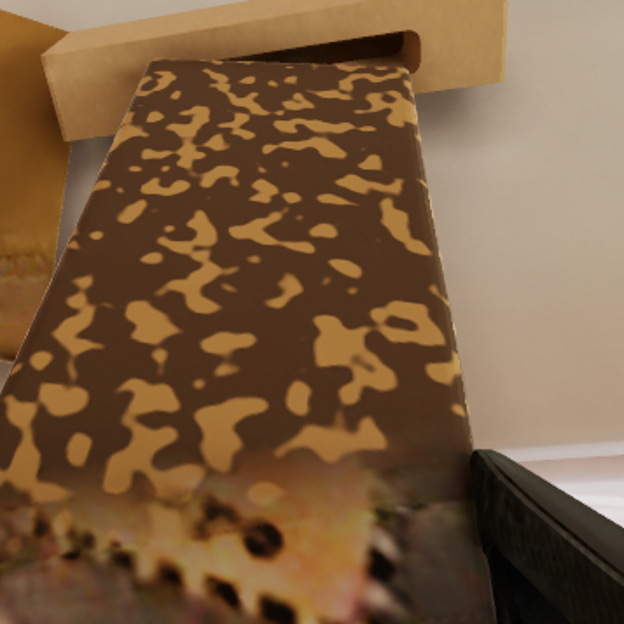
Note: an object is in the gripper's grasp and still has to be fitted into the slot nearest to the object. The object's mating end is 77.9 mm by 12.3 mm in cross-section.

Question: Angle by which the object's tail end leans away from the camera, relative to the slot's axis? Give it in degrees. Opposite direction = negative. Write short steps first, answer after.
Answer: If it were straight, the object would be seen about 16° from end-on
It's seen about 30° from end-on
Its tail end leans 30 - 16 = 14° further from the camera, so its leading end points nearer to the camera
So: 14
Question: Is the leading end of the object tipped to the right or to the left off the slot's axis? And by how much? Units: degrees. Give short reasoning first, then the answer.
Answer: Leading end at (273, 75)
50 mm back along its center line: (257, 178)
If it were straight, that would be at (278, 134)
The difference has a component of 26.2 px to the left
At about 4.21 px/mm, that's 26.2 / 4.21 = 6.2 mm
Its tail end leans asin(6.2 / 50) = 7° that way, so its leading end points to the right
So: right, 7°
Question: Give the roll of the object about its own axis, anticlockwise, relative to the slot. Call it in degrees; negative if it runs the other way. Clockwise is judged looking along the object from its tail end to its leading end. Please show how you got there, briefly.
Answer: Across its leading end, its midline runs from (152, 70) to (405, 81)
Matched to the slot, that would run from (155, 87) to (408, 62)
So it's rolled about 9° clockwise
So: -9
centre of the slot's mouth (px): (285, 71)
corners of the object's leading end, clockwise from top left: (151, 55), (409, 65), (402, 97), (153, 85)
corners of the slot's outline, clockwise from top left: (158, 69), (420, 27), (421, 73), (165, 110)
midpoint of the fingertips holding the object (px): (191, 492)
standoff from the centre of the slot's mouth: 5.0 mm
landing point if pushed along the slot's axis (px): (273, 71)
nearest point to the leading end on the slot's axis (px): (286, 75)
